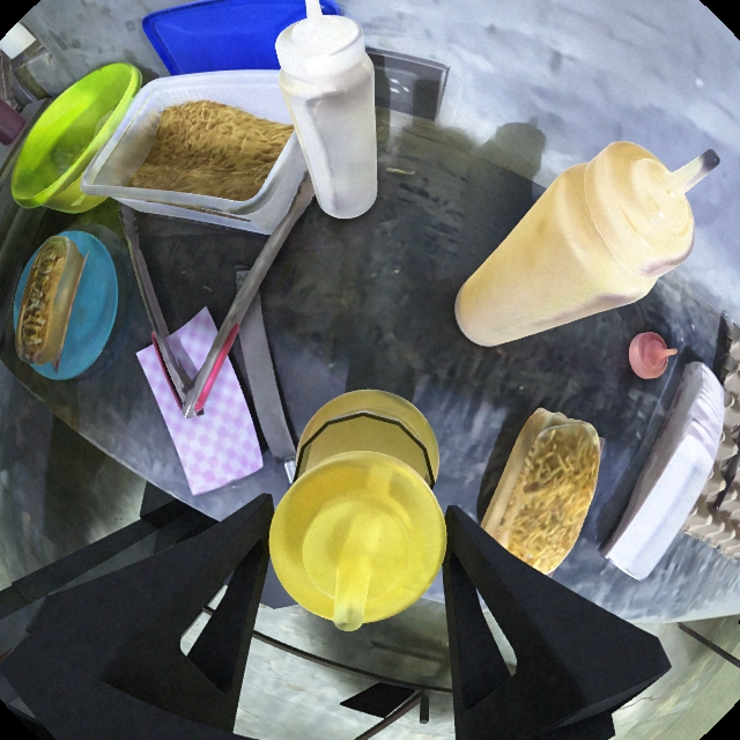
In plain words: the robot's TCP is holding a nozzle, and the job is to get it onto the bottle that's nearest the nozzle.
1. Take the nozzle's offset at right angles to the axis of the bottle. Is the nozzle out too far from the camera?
Yes
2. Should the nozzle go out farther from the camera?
No
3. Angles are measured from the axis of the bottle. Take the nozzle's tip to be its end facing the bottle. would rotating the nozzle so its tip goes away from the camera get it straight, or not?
no
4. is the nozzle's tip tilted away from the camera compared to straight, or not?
yes
